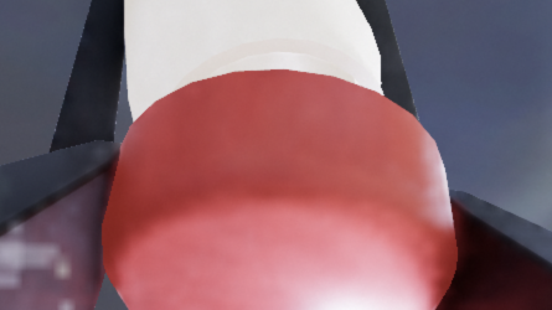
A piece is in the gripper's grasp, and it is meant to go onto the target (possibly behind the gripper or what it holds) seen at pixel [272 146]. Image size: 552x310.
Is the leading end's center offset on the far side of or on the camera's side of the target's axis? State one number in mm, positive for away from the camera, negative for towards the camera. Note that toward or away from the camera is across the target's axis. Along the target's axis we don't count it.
-0.3
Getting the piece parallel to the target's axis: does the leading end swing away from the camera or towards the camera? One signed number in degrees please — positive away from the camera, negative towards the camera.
+10
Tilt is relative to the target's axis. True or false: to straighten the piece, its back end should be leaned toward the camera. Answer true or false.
true
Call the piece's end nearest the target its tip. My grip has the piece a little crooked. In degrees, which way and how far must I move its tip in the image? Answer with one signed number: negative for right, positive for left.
14°
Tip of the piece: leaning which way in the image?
Right
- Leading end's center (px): (277,187)
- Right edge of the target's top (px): (391,114)
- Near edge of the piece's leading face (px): (237,70)
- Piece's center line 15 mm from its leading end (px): (273,290)
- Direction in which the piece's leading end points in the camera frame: [0.08, -0.70, 0.71]
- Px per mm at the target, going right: 7.2
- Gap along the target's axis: 9.2 mm
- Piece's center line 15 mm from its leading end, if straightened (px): (300,271)
